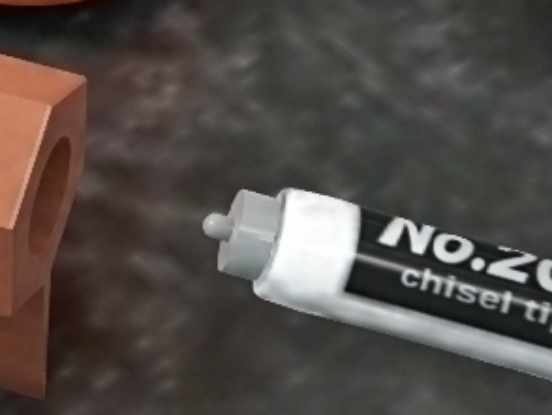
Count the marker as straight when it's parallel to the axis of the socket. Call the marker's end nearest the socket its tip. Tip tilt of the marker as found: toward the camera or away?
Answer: As found, the tip is tilted 19.4° toward the camera.
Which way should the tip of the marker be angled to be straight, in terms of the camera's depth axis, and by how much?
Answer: Away from the camera, 19.4°
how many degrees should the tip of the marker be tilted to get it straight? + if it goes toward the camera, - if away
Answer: -19.4°
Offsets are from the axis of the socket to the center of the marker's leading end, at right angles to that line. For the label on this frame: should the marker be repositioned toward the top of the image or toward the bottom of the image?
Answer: Bottom
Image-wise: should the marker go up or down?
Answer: Down
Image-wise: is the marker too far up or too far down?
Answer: Too far up
